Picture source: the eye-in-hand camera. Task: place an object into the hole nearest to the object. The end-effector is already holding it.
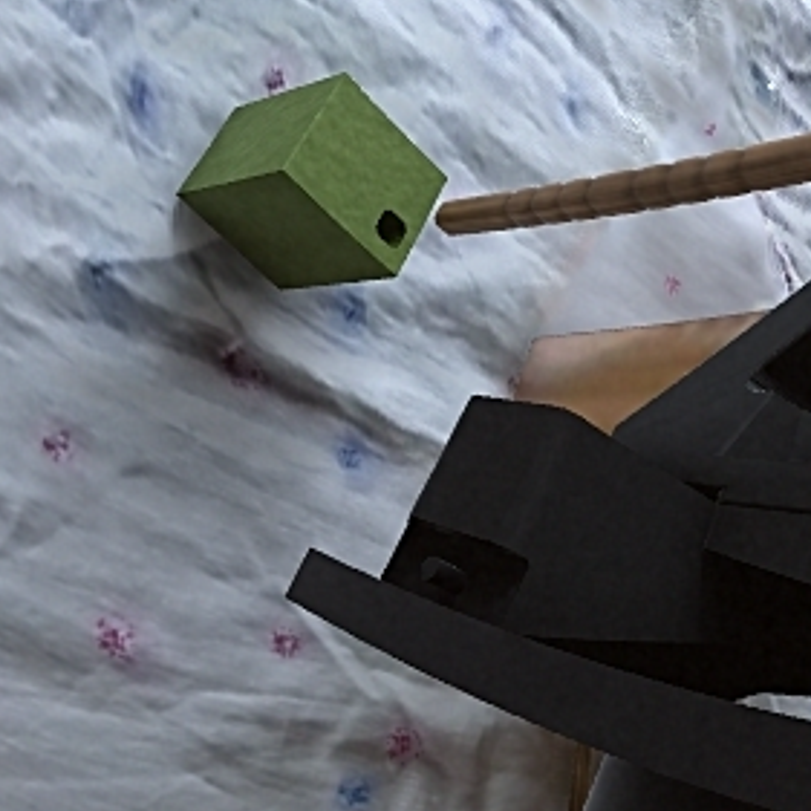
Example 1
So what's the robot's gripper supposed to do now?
Swing the object's rear end 9° away from the camera, pivoting on its leading end. Shift the object 5.0 mm toward the camera. Then guide it straight in.
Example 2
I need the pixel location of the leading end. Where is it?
(448, 218)
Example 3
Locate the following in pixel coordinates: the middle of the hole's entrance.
(391, 228)
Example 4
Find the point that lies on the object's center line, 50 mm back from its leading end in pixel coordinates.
(583, 199)
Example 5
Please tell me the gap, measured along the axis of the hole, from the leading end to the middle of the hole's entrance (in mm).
15.3 mm
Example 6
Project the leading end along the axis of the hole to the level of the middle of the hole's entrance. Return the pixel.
(407, 226)
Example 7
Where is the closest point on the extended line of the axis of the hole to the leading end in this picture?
(431, 221)
